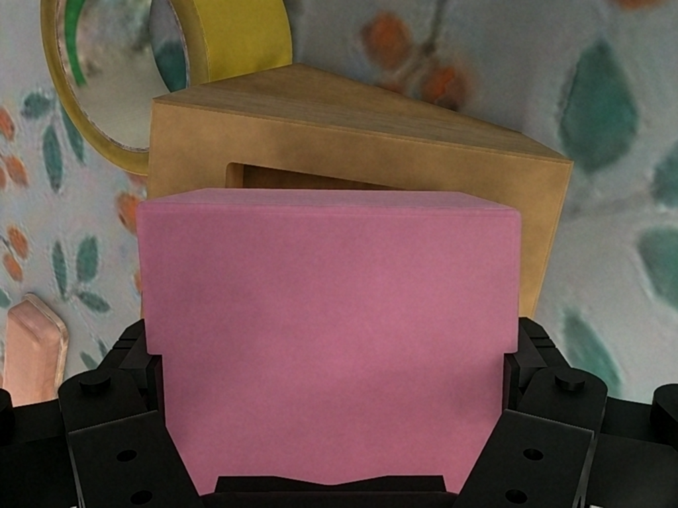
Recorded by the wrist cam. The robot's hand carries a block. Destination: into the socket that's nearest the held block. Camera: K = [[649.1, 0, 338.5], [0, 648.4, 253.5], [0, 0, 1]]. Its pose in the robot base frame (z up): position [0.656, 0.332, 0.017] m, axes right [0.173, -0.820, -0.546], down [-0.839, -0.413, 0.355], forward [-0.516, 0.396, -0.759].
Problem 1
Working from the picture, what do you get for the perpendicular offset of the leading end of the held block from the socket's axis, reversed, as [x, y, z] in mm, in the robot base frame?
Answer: [-1.0, -0.8, -0.2]
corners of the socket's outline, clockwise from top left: (228, 161), (481, 198), (434, 413), (207, 382)
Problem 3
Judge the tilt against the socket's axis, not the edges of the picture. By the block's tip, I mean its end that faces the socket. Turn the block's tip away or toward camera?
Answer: toward
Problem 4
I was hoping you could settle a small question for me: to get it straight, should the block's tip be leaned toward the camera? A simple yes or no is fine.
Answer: Yes
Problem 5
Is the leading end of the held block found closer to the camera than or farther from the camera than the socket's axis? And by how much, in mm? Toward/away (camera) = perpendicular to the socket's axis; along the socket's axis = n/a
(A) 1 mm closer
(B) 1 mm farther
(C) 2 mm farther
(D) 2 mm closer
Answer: A
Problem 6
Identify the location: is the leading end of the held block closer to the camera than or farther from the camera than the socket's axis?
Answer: closer
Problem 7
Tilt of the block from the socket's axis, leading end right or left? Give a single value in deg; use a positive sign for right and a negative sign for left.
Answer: 0
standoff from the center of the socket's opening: 16 mm
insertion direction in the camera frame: [0.01, -0.31, 0.95]
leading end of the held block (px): (334, 312)
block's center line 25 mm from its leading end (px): (333, 339)
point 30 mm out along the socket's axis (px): (335, 338)
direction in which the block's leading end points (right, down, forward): [0.00, -0.17, 0.99]
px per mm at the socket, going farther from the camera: 3.1
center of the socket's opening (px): (337, 295)
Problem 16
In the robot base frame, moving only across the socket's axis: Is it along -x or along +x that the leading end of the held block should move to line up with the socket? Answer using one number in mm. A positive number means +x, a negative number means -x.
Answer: -1
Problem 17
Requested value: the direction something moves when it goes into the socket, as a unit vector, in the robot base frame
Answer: [-0.23, 0.50, -0.84]
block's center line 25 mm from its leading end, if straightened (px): (332, 353)
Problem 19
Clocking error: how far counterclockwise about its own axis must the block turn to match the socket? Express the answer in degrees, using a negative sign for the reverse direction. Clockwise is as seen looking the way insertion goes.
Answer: -8
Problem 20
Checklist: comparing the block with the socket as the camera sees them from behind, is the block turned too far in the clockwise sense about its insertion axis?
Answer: No
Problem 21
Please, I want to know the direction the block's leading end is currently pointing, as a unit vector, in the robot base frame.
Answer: [-0.37, 0.46, -0.81]
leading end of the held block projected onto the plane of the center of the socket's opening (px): (335, 291)
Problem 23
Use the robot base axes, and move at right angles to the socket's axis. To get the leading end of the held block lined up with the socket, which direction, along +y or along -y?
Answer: -y
